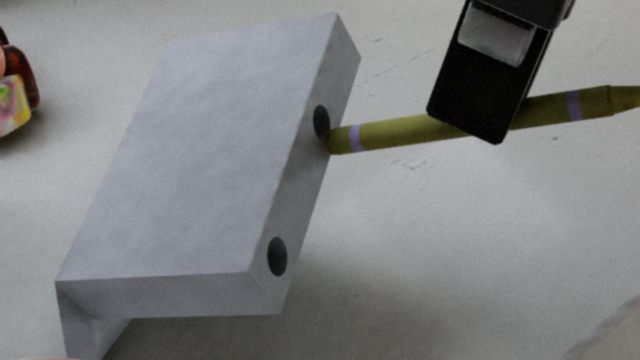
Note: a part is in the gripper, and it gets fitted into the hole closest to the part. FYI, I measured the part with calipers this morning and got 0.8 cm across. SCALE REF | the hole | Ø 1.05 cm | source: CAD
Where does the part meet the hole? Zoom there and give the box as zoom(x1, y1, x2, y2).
zoom(300, 70, 430, 200)
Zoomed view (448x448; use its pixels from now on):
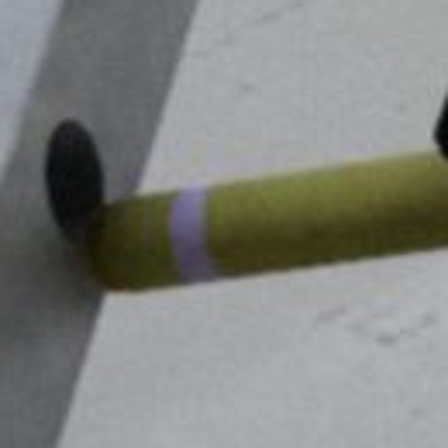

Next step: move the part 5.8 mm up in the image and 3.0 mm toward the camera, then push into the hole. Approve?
Yes. It's already straight, so go ahead.
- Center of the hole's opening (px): [75, 182]
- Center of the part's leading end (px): [104, 249]
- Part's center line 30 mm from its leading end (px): [436, 199]
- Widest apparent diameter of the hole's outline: 126 px
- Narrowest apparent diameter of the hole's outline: 58 px
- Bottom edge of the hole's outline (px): [82, 245]
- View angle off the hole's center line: 62.6°
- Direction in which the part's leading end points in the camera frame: [-0.87, 0.11, 0.48]
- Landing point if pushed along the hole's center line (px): [99, 249]
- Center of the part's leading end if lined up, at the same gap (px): [80, 181]
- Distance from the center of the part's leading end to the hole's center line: 6.5 mm
